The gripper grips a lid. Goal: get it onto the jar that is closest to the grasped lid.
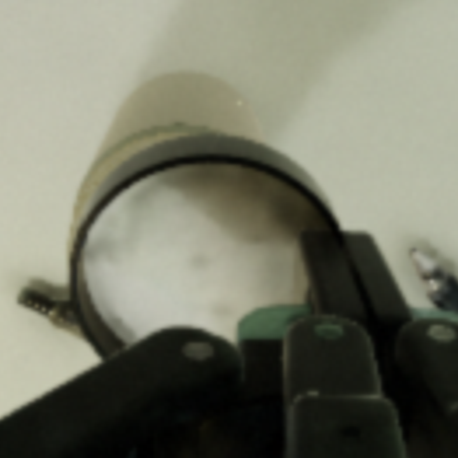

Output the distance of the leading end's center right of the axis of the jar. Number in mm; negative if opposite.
6.1
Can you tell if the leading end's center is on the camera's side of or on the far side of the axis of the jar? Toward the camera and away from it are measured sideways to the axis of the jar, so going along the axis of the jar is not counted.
Camera's side
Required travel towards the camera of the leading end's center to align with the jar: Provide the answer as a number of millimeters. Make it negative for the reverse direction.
-1.9
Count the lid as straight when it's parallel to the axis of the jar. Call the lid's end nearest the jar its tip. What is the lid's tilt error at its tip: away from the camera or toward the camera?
The tip is off by 5.4° toward the camera.
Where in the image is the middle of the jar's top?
[177, 261]
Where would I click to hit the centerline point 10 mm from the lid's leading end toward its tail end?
[210, 280]
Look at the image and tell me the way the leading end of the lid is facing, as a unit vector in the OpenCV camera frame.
[0.00, -0.38, 0.93]
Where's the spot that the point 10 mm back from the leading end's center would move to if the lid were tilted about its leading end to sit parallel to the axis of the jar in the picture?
[210, 276]
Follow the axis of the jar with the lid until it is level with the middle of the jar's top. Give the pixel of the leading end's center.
[209, 253]
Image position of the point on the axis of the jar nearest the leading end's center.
[177, 266]
